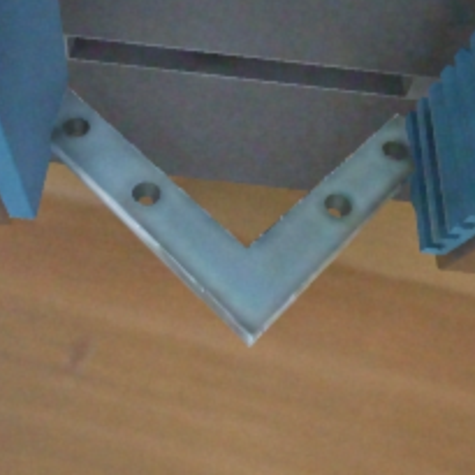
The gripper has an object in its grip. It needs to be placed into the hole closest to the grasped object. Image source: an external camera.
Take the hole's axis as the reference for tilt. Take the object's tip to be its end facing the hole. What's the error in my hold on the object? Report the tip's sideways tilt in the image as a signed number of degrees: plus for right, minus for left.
-4.7°
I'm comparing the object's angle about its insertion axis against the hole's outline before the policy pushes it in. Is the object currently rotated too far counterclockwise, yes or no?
No.
